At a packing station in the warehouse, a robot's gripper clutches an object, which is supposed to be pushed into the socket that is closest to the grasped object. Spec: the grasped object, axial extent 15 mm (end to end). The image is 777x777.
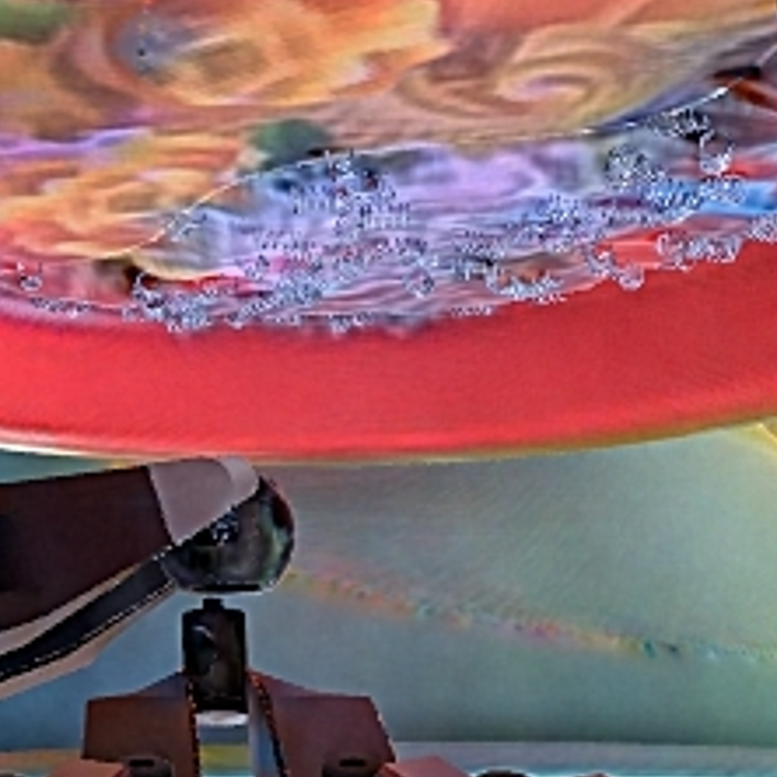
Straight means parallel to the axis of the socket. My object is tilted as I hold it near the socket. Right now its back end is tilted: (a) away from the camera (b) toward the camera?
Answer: b

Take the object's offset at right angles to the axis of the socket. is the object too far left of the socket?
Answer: yes
